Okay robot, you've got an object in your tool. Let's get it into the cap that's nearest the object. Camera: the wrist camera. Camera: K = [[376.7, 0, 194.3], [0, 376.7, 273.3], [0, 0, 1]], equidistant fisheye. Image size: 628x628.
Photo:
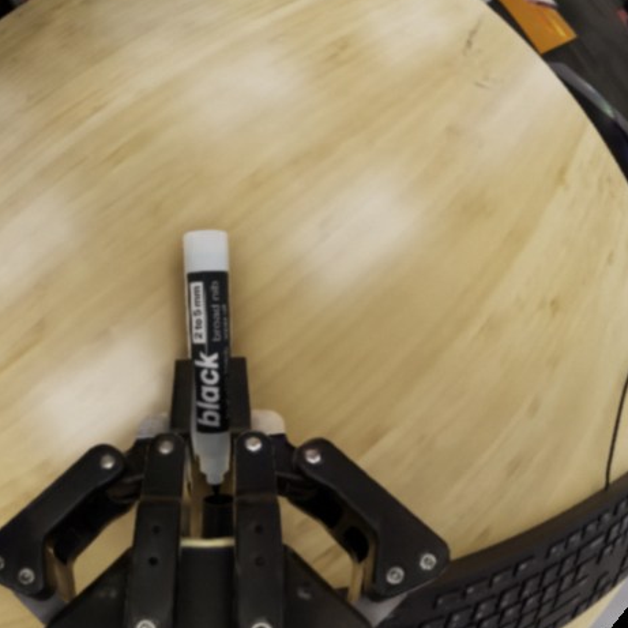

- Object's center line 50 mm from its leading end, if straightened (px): [213, 385]
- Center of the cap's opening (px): [219, 499]
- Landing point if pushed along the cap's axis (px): [215, 498]
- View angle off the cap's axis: 67 degrees
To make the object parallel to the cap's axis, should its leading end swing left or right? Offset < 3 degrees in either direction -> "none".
none
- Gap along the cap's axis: 1.5 mm
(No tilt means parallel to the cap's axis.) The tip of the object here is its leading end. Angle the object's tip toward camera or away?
toward
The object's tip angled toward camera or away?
away
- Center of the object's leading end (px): [215, 495]
